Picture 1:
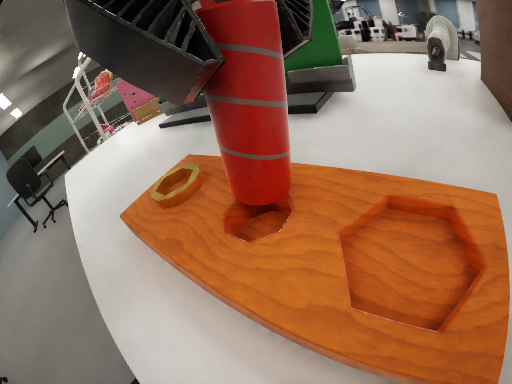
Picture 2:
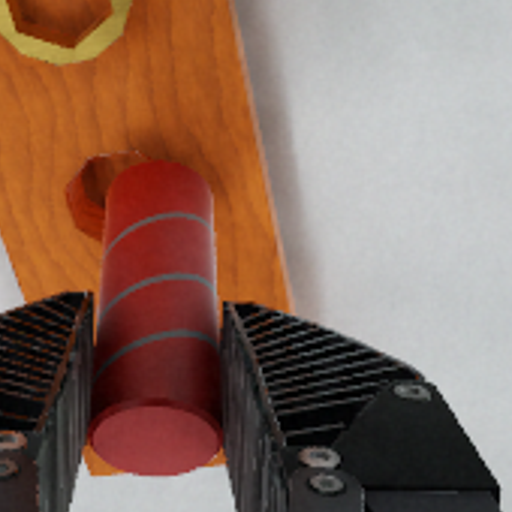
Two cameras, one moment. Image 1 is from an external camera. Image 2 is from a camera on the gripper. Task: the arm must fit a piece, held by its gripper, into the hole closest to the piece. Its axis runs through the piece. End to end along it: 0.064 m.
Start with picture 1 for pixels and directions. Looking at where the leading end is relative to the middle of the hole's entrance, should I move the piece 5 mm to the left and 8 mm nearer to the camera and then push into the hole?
Not yet. Swing the piece's rear end 8° to the left and 8° further from the camera, pivoting on its leading end. Then make that move, and push it straight in.
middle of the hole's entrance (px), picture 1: (256, 211)
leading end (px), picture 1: (261, 184)
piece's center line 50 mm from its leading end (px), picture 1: (238, 51)
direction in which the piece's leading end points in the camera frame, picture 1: [0.14, 0.72, 0.68]
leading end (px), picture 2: (159, 198)
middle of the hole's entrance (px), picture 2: (124, 203)
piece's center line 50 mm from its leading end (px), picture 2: (156, 378)
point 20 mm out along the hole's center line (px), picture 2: (113, 251)
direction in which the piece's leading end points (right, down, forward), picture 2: [0.04, -0.66, 0.75]
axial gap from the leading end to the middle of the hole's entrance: 5 mm
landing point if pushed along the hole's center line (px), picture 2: (161, 187)
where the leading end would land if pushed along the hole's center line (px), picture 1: (264, 193)
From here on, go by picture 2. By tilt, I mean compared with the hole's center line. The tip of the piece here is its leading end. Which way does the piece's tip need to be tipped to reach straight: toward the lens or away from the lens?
Away from the lens, by 10°.
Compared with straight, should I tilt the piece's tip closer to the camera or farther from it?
Farther from the camera.
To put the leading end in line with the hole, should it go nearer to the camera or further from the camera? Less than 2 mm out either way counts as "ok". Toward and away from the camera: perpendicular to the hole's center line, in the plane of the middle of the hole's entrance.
further
